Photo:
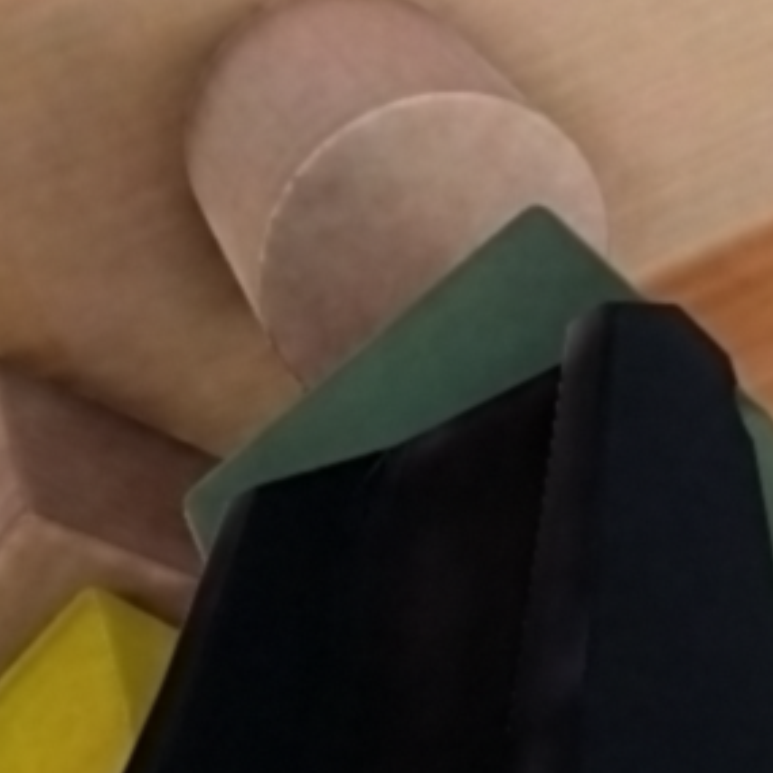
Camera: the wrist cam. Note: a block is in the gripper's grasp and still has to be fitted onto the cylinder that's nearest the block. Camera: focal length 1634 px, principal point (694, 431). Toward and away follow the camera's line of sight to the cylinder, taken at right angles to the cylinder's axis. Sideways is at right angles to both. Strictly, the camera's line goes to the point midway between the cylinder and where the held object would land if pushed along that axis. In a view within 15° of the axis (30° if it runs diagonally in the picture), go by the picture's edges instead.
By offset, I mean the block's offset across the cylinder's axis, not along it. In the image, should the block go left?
No
